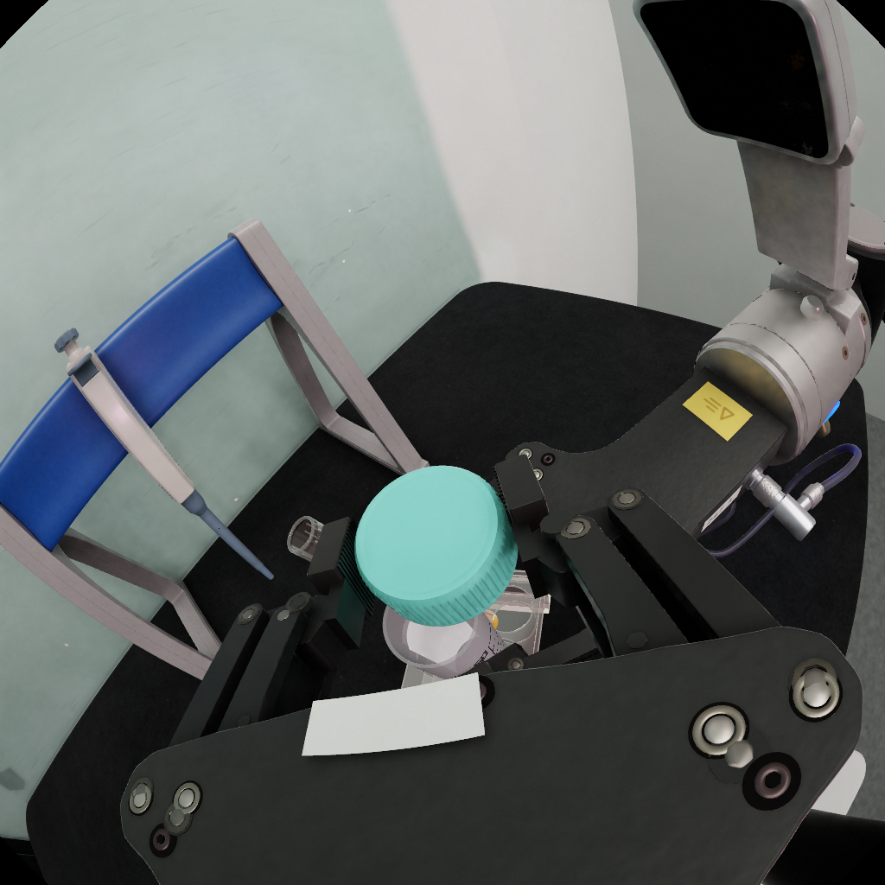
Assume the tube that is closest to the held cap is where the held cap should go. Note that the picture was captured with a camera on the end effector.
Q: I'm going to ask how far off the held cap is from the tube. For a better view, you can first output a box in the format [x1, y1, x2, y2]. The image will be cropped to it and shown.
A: [330, 430, 630, 730]
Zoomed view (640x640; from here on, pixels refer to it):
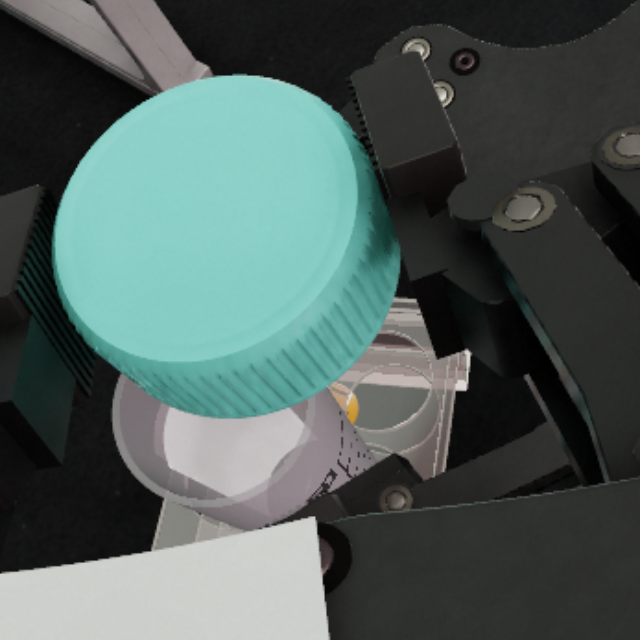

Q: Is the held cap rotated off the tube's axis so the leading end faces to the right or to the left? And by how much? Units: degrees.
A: 2.9° right

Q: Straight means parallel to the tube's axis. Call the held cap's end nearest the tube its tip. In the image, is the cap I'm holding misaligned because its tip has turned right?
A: Yes

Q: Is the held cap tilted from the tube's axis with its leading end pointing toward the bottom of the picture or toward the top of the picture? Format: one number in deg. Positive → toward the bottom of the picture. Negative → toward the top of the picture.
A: +0.2

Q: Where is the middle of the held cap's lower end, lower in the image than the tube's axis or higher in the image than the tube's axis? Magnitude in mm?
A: 8.1 mm higher

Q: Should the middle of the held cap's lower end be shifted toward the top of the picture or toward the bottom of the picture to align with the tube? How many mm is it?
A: 8.1 mm down
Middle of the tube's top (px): (210, 404)
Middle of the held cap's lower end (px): (242, 266)
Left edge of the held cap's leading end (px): (99, 283)
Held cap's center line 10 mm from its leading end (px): (211, 226)
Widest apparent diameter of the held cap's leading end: 315 px
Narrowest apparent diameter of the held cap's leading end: 272 px
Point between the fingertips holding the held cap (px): (212, 162)
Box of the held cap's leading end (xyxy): [99, 132, 400, 418]
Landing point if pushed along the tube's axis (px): (292, 340)
